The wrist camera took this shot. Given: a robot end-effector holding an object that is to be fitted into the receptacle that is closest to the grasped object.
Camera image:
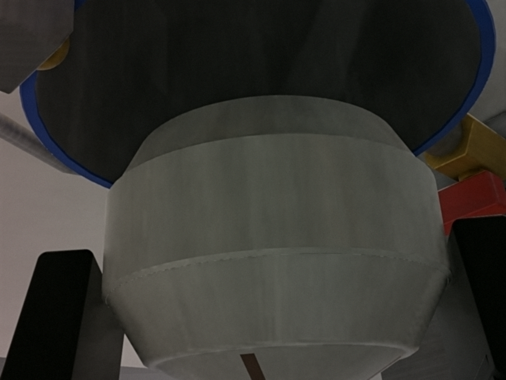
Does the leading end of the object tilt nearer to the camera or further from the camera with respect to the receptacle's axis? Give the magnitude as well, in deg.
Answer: nearer, 4°
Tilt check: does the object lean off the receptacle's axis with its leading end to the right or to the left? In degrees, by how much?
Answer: right, 3°
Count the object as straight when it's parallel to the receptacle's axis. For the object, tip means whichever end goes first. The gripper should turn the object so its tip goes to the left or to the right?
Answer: So the tip goes to the left.
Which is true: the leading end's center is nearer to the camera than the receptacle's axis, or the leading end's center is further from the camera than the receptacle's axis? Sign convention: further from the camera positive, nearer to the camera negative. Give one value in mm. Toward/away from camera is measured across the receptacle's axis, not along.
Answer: 2.7
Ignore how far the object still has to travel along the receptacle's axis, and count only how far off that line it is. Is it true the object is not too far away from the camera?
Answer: No
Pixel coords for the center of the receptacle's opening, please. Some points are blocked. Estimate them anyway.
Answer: (261, 112)
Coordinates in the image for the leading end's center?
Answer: (267, 156)
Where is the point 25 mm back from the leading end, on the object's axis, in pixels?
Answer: (278, 330)
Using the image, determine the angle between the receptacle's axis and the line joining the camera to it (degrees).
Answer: 56°
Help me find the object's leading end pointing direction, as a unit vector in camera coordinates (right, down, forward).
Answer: [-0.05, -0.93, 0.37]
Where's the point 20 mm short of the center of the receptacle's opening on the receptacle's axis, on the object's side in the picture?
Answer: (277, 239)
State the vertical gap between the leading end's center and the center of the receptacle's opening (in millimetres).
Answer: 5.8 mm
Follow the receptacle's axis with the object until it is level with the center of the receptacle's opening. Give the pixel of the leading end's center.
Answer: (262, 122)
